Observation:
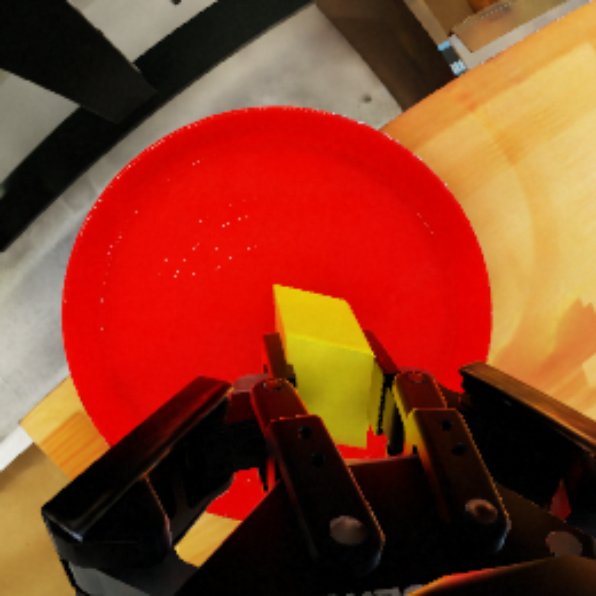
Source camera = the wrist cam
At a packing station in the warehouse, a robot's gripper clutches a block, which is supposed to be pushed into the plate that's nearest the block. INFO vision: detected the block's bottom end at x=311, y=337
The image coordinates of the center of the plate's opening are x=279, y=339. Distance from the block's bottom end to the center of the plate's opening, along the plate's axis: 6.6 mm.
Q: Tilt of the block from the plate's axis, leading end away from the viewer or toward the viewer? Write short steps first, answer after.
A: If it were straight, the block would be seen about 17° from end-on
It's seen about 30° from end-on
Its back end leans 30 - 17 = 13° away from the viewer, so its leading end points toward the viewer
Answer: Toward
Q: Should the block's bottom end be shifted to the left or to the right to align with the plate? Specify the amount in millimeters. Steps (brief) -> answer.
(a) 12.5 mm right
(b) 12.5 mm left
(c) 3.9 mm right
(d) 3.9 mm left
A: Leading end at x=311, y=337, plate at x=279, y=339
Gap along the axis ≈ 6.6 mm
Pushed straight in, it lands at x=310, y=333
Its miss has a component of 31.4 px to the right
Scale that way ≈ 2.51 px/mm
Offset = 31.4 / 2.51 = 12.5 mm
Answer: b
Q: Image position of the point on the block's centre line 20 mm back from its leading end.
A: x=320, y=365
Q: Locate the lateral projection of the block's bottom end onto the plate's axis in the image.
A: x=279, y=343
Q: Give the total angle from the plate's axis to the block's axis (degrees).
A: 14
